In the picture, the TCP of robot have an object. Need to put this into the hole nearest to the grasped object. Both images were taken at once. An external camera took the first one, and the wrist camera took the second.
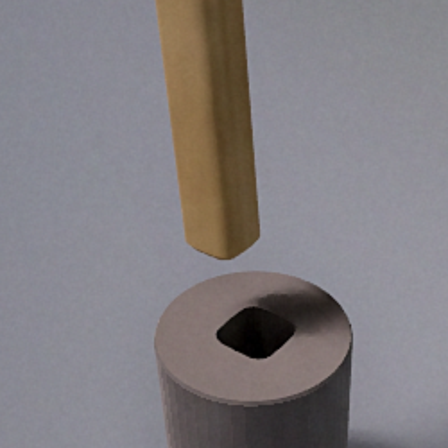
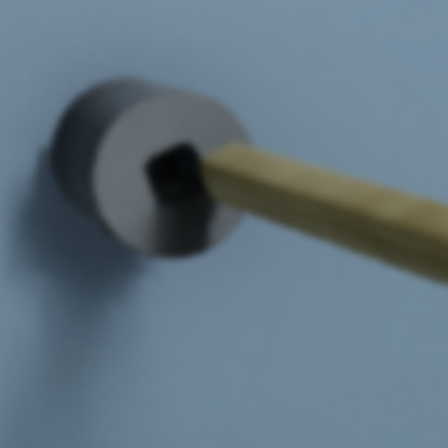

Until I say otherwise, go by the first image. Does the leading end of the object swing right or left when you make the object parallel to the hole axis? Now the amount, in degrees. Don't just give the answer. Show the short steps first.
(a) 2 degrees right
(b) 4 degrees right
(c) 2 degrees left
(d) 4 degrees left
Leading end at [223, 243]
20 mm back along its center line: [208, 90]
If it were straight, that would be at [214, 99]
The difference has a component of 6.1 px left
At about 10.14 px/mm, that's 6.1 / 10.14 = 0.6 mm
Its rear end leans asin(0.6 / 20) = 2° that way, so its leading end points right
Final answer: c
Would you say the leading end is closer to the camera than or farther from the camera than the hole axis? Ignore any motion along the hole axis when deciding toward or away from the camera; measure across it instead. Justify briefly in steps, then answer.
The first image: leading end at [223, 243], hole at [256, 332]
The second image: leading end at [225, 171], hole at [176, 175]
Let g be the gap along the axis, d the offset away from the first image's camera, and s the offset to the right in the first image
s ≈ -3.2 mm
In the first image it looks 10.6 mm out along the axis: 0.71 g + 0.71 d + 0.01 s = 10.6
In the second image it looks 5.7 mm out along the axis: 0.24 g + 0.97 d - 0.01 s = 5.7
Solving: g = 12.1 mm, d = 2.8 mm
Final answer: farther
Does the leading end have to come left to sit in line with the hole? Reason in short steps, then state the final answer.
Leading end at [223, 243], hole at [256, 332]
Gap along the axis ≈ 12.3 mm
Pushed straight in, it lands at [228, 318]
Its miss has a component of 26.8 px left
Scale that way ≈ 8.45 px/mm
Offset = 26.8 / 8.45 = 3.2 mm
Final answer: no
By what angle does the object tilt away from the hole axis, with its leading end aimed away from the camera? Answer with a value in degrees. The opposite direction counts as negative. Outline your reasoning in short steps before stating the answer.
If it were straight, the object would be seen about 50° from end-on
It's seen about 55° from end-on
Its rear end leans 55 - 50 = 5° farther from the camera, so its leading end points closer to the camera
Final answer: -5
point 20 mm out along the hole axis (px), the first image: [251, 207]
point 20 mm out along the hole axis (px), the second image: [210, 190]
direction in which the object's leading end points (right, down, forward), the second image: [-0.46, 0.00, 0.89]
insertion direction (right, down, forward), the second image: [-0.37, 0.01, 0.93]
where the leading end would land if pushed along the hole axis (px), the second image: [204, 163]
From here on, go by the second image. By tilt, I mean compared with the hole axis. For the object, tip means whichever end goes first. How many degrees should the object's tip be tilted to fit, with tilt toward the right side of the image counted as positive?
5°
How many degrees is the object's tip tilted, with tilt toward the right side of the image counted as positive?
-5°
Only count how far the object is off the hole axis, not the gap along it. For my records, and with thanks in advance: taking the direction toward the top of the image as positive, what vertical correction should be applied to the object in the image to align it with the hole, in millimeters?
-1.6 mm
